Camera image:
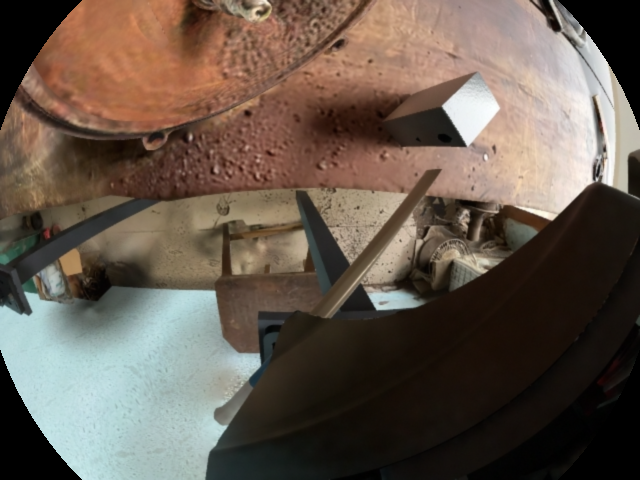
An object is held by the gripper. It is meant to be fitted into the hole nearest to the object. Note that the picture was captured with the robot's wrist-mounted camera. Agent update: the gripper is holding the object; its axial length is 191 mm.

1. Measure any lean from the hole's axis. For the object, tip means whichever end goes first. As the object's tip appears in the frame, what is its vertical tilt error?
Tip tilted up
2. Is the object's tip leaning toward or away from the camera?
It's leaning away from the camera.
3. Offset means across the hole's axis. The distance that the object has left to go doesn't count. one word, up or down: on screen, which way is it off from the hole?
down
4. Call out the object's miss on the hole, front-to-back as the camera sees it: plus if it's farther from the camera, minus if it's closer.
+2 mm
